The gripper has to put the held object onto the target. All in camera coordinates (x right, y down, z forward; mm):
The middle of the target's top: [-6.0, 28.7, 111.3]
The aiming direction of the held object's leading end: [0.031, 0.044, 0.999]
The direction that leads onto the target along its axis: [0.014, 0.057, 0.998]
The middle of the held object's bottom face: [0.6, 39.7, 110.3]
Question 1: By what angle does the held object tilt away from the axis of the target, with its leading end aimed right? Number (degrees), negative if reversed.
+1
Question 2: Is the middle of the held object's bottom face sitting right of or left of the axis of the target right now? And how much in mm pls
Right, 6.6 mm
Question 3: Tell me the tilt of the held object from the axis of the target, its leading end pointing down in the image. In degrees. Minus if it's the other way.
-1
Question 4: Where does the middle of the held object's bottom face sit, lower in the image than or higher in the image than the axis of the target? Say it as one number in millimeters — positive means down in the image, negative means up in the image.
+11.1
